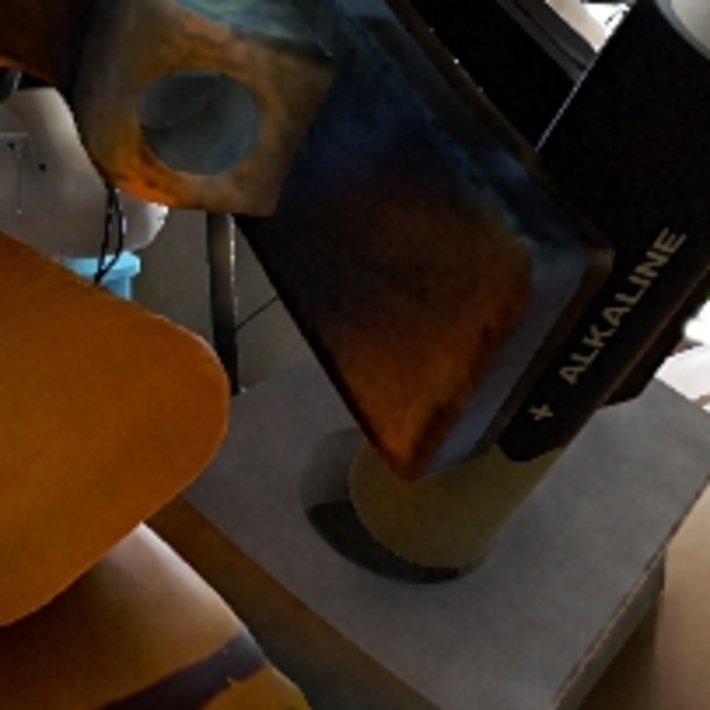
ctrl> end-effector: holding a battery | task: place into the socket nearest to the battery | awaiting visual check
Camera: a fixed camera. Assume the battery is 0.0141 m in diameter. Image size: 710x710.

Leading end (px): [417, 508]
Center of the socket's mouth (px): [399, 500]
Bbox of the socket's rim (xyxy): [297, 426, 498, 584]
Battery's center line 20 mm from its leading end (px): [513, 365]
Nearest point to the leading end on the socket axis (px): [407, 480]
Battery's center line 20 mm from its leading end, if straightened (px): [492, 335]
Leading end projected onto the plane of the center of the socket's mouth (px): [409, 528]

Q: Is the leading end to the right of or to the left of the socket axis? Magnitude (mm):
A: Right, 2 mm

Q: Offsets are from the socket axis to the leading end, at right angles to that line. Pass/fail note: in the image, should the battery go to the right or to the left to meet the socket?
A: To the left

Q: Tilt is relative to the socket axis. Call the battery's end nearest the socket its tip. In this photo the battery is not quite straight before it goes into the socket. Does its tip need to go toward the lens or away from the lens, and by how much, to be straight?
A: Toward the lens, 6°

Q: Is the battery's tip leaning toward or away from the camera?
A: It's leaning away from the camera.

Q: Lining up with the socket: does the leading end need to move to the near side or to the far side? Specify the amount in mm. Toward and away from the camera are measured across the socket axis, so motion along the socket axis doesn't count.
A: Far side, 3 mm

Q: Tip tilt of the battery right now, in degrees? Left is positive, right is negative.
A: +7°

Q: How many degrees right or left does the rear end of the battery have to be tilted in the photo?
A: 7° left.
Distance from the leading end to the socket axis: 3 mm
